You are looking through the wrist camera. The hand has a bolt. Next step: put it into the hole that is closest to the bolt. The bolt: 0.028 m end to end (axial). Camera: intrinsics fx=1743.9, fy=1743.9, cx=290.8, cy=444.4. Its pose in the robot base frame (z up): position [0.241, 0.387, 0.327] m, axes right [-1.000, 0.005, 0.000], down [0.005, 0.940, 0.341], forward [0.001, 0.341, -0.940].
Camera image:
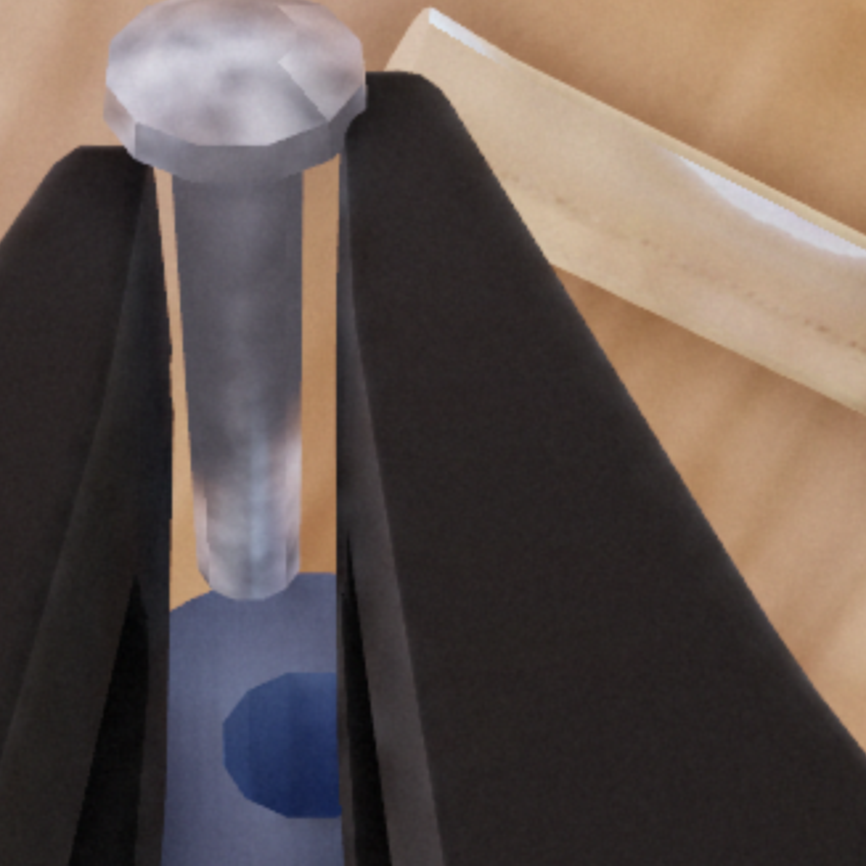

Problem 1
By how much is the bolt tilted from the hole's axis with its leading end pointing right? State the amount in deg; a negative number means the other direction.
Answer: 0
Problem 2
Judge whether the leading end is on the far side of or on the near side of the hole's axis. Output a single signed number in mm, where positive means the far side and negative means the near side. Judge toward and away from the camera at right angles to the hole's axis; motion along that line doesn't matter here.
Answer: 0.1
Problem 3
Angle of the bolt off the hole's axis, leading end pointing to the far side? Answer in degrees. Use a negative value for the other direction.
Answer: 6
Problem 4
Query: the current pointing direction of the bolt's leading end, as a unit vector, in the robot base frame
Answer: [0.01, 0.87, -0.50]
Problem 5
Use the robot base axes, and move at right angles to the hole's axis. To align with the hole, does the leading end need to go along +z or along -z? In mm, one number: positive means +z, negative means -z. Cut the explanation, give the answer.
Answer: 0.1
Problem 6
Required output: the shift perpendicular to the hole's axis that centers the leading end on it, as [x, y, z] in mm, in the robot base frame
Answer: [-2.8, 0.0, 0.1]
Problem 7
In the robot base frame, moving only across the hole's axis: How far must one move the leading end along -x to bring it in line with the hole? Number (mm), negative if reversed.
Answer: 2.8
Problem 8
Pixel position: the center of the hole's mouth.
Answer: (311, 742)
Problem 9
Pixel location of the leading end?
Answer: (248, 558)
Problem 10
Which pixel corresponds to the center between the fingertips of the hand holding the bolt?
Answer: (249, 232)
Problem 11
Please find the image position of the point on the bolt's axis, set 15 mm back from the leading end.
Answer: (242, 316)
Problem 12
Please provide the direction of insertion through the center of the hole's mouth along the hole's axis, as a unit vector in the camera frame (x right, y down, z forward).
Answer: [0.00, 0.73, 0.69]
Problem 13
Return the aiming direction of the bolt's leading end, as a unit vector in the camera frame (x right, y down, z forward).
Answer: [0.00, 0.65, 0.76]
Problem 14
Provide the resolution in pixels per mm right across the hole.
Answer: 20.5
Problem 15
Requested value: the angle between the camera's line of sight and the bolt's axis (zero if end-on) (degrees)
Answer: 37
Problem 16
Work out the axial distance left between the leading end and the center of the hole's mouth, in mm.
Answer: 13.1
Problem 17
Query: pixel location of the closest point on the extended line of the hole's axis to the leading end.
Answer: (312, 559)
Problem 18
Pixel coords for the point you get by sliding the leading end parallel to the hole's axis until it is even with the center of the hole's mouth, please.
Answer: (254, 740)
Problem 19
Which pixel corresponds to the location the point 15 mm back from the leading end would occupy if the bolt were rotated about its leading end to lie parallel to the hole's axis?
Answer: (240, 286)
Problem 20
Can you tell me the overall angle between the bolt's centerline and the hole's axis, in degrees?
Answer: 6
